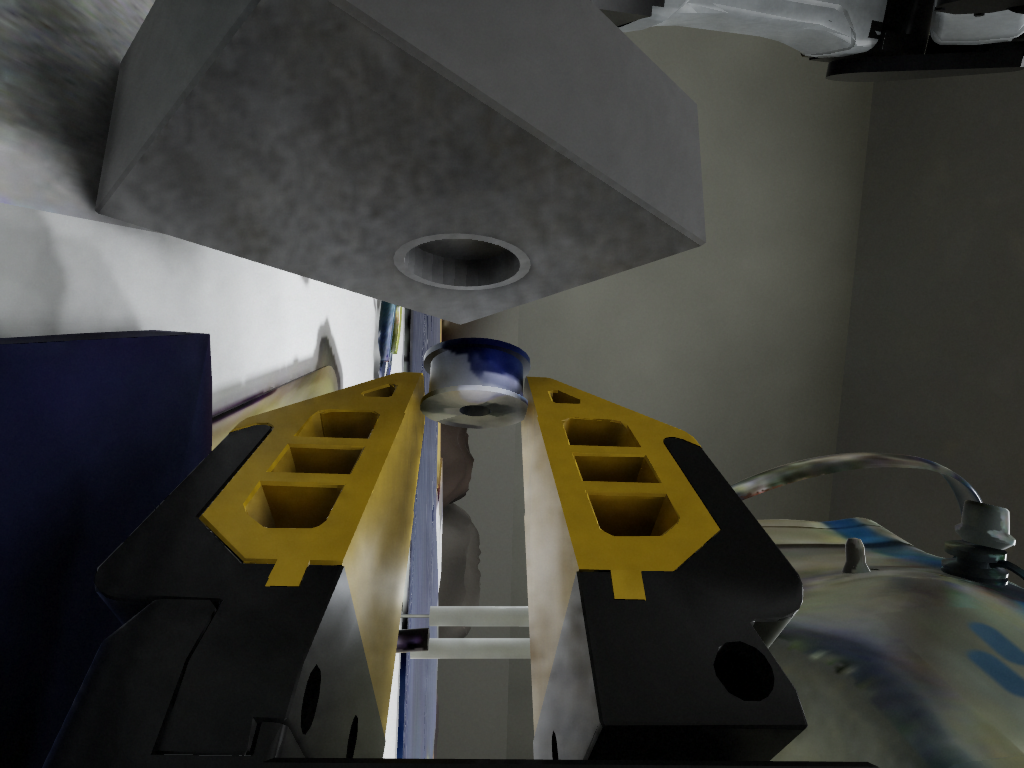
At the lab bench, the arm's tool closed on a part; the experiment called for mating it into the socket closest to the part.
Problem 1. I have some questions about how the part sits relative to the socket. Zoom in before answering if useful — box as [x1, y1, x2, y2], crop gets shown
[340, 200, 580, 440]
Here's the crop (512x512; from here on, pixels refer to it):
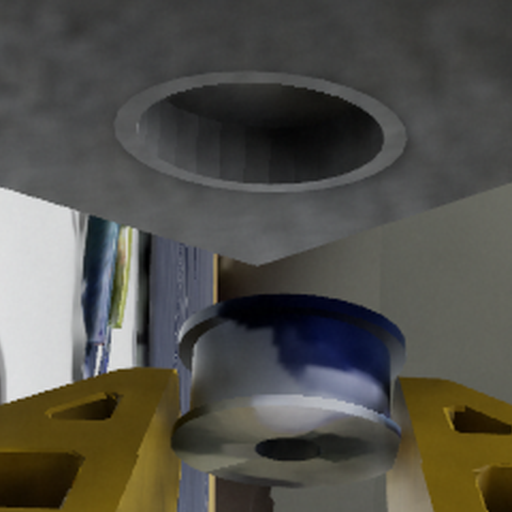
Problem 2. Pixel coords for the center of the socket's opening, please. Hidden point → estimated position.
[261, 138]
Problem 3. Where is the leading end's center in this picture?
[292, 345]
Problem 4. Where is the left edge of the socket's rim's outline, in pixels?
[137, 133]
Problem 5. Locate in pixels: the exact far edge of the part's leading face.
[290, 389]
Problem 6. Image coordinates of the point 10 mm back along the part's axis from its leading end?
[289, 442]
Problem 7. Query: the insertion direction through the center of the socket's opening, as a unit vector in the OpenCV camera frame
[0.01, -0.97, 0.22]
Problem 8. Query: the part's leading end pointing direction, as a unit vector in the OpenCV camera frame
[0.01, -0.92, 0.39]
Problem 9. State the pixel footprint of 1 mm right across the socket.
10.4
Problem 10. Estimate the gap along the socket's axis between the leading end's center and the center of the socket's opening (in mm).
19.3
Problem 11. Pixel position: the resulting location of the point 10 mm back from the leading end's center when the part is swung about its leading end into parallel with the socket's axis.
[290, 446]
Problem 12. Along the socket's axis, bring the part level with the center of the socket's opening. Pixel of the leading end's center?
[297, 158]
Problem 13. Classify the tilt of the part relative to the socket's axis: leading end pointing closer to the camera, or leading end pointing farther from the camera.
Farther
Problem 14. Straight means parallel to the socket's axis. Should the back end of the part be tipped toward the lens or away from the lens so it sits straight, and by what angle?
Away from the lens, 9.9°
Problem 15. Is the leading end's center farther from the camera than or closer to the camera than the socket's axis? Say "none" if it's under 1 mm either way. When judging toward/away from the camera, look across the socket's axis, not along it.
Farther
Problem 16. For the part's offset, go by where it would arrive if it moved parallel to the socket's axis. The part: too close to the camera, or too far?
Too far
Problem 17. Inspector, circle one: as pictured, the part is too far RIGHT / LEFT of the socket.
Right
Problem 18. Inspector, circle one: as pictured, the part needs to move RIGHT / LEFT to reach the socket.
Left
